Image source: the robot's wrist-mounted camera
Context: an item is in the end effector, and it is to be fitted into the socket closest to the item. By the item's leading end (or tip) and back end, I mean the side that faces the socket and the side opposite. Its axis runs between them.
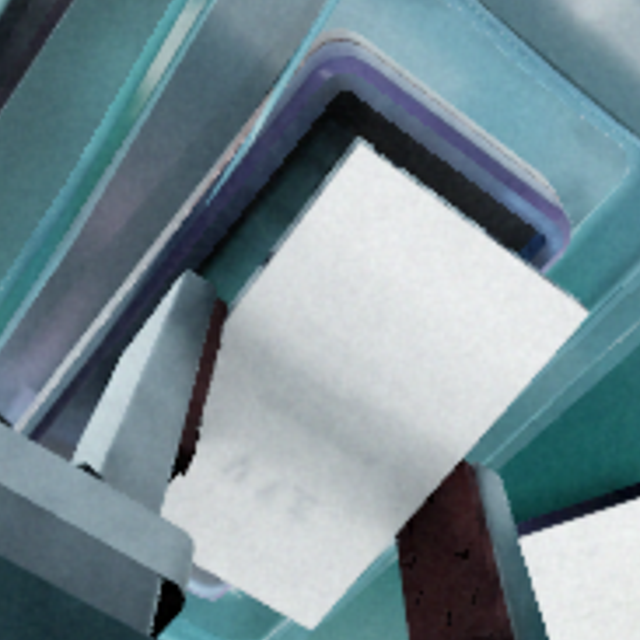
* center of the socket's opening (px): [316, 318]
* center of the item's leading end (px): [331, 396]
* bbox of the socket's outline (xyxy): [95, 83, 553, 499]
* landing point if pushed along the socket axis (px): [323, 318]
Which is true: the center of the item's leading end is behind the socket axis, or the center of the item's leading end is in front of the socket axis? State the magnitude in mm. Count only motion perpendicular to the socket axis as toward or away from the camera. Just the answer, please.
0.2 mm behind
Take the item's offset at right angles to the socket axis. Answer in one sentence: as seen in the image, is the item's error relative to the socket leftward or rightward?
Its error is rightward.
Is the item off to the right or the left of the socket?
It's off to the right.
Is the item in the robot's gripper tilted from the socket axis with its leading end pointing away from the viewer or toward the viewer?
away
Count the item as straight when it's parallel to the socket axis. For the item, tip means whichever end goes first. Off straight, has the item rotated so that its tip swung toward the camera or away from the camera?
Away from the camera
